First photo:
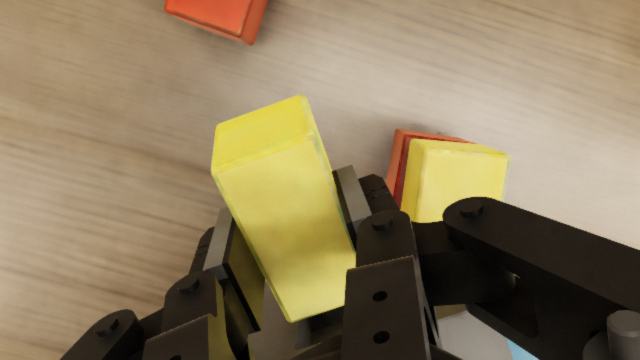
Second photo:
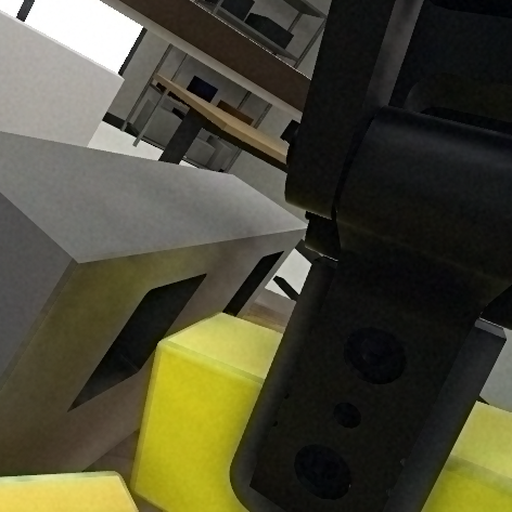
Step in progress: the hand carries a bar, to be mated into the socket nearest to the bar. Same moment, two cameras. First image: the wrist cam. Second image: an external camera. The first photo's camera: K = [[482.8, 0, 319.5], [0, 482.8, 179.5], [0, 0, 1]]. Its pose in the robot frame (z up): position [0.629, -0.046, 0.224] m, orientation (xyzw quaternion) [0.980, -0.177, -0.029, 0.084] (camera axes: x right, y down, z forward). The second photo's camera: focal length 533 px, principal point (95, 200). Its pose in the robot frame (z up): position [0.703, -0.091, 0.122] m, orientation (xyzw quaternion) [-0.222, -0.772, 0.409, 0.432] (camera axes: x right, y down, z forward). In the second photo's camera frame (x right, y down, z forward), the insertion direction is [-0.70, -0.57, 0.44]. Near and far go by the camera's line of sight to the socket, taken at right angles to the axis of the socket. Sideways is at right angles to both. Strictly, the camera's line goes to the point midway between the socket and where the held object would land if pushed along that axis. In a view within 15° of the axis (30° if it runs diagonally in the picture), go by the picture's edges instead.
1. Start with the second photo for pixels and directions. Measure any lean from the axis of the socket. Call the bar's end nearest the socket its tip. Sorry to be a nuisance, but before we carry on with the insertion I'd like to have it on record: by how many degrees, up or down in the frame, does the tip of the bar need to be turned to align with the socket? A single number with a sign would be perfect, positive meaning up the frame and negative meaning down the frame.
+19°
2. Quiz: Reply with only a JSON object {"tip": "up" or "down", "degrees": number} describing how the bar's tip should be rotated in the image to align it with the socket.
{"tip": "up", "degrees": 19}
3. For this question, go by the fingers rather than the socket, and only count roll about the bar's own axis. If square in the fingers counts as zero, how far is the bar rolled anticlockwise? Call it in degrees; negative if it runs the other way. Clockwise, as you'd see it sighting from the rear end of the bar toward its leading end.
1
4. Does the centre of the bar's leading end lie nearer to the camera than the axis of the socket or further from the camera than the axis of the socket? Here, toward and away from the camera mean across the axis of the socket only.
Further
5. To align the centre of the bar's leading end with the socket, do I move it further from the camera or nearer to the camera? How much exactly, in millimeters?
Nearer, 3 mm
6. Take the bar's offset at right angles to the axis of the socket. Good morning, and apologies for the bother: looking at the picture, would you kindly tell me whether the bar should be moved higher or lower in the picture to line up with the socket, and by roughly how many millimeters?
Higher, by 3 mm
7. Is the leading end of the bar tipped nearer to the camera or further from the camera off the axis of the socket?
Further
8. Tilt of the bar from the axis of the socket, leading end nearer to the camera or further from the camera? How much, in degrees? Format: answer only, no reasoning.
Further, 13°
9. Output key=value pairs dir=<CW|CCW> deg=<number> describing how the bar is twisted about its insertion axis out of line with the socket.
dir=CCW deg=2
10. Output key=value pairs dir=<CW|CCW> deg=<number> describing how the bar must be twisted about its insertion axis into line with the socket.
dir=CW deg=2
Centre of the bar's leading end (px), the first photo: (325, 280)
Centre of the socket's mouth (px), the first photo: (339, 314)
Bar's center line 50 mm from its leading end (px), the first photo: (274, 161)
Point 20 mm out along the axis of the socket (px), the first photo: (318, 261)
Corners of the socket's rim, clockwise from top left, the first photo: (301, 308), (378, 282), (386, 320), (294, 351)
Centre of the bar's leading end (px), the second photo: (175, 390)
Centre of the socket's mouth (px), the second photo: (142, 337)
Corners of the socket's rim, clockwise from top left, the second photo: (148, 290), (208, 272), (138, 371), (65, 413)
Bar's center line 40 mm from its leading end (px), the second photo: (401, 493)
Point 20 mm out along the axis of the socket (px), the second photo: (221, 409)
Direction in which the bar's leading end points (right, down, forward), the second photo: [-0.81, -0.21, 0.55]
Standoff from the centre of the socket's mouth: 11 mm
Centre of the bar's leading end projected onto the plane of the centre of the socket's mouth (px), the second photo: (134, 351)
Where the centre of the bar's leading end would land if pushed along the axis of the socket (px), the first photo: (336, 309)
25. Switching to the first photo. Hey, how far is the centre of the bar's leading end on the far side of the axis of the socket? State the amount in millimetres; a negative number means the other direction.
4
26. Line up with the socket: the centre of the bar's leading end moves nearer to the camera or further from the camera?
Nearer
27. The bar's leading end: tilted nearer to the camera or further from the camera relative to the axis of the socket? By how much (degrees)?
Further, 22°
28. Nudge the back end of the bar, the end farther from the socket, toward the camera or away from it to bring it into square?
Away from it
